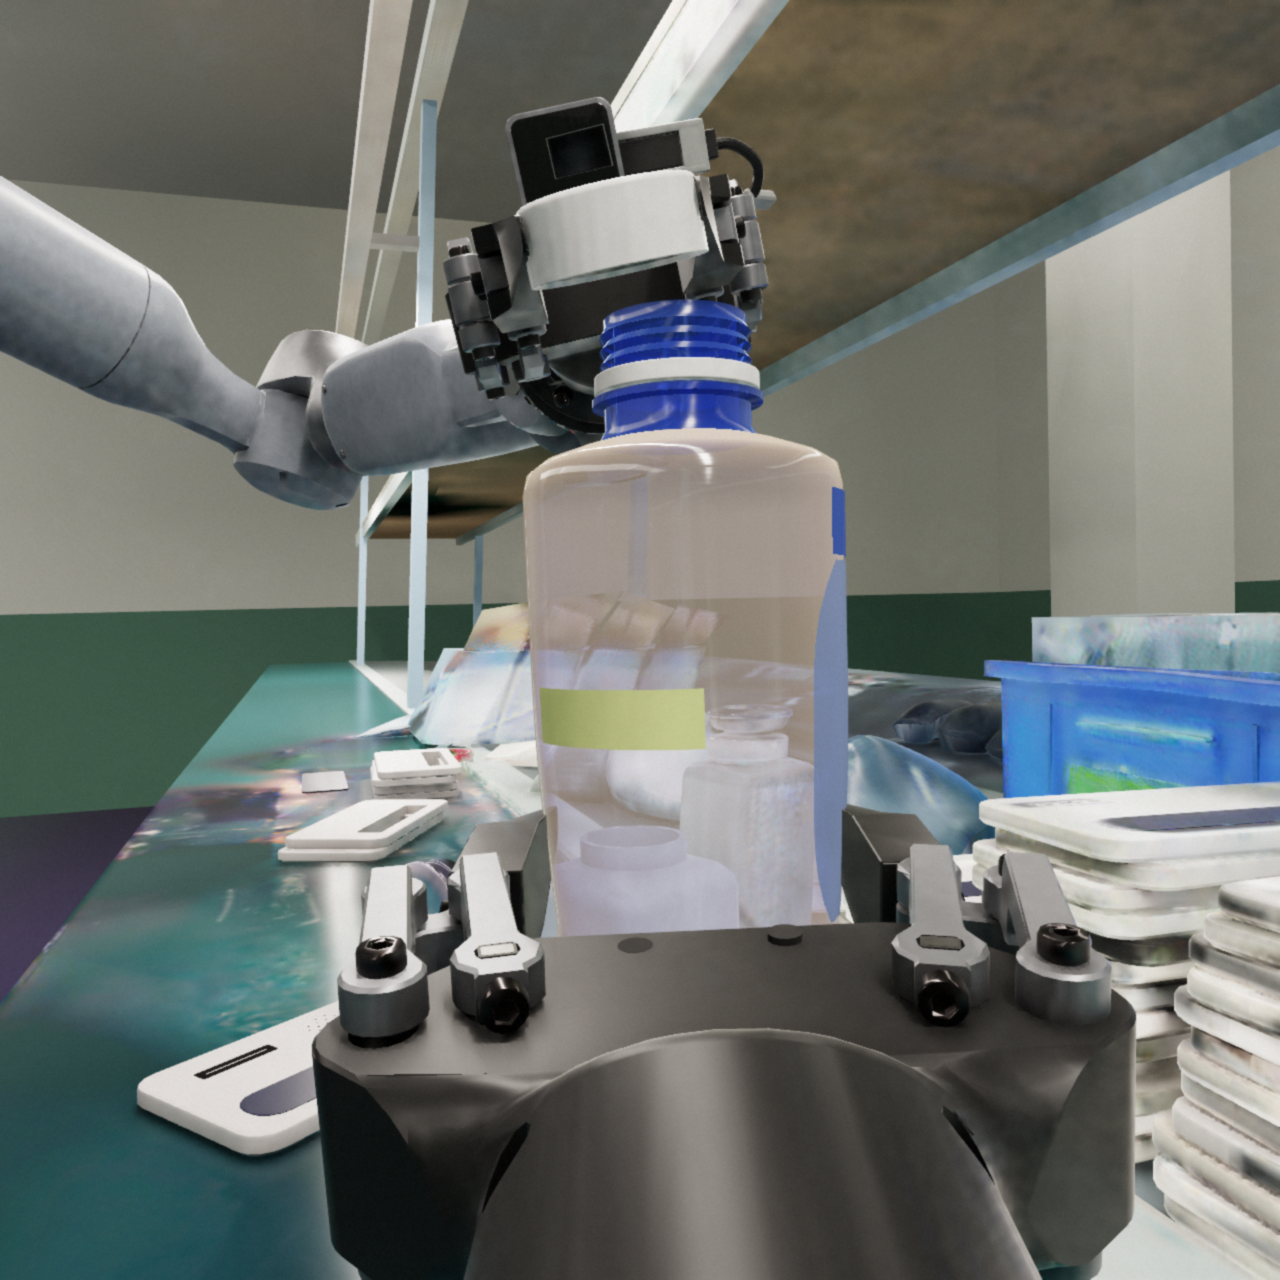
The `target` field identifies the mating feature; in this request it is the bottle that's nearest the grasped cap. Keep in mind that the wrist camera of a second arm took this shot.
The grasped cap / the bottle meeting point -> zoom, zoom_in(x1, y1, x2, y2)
zoom_in(340, 10, 780, 450)
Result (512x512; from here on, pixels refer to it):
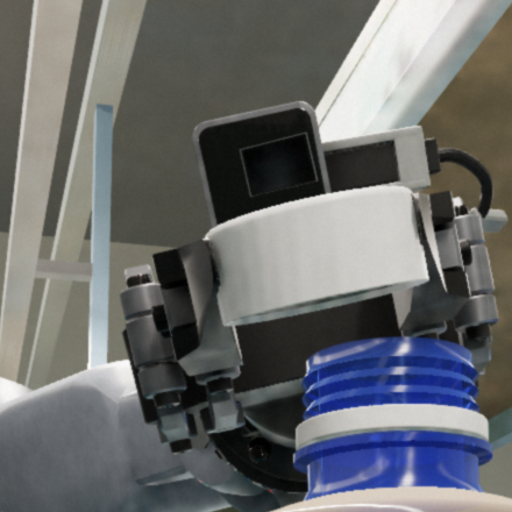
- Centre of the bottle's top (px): (389, 361)
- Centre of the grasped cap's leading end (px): (325, 303)
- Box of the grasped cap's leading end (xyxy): [223, 280, 429, 326]
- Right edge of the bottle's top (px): (473, 358)
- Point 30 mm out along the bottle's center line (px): (385, 193)
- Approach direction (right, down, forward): [0.03, 1.00, 0.03]
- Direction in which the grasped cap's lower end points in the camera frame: [0.20, 0.94, 0.29]
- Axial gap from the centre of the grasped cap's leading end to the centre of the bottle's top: 8.5 mm
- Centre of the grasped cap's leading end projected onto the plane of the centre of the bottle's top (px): (327, 352)

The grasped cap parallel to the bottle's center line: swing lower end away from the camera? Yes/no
No

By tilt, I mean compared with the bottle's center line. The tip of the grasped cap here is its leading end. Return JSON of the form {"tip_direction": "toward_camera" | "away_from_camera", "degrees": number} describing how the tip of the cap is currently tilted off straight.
{"tip_direction": "away_from_camera", "degrees": 16}

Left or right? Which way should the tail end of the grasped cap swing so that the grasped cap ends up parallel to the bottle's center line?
Right

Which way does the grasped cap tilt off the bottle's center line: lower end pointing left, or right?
Right

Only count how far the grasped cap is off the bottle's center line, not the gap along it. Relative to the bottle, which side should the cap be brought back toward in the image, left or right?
Right

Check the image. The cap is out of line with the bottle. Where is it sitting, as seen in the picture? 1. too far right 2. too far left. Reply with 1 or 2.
2

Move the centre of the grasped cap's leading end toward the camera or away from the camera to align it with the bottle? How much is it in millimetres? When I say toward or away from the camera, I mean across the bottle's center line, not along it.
Away, 6.6 mm

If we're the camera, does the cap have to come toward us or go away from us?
away from us
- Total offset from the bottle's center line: 12.9 mm
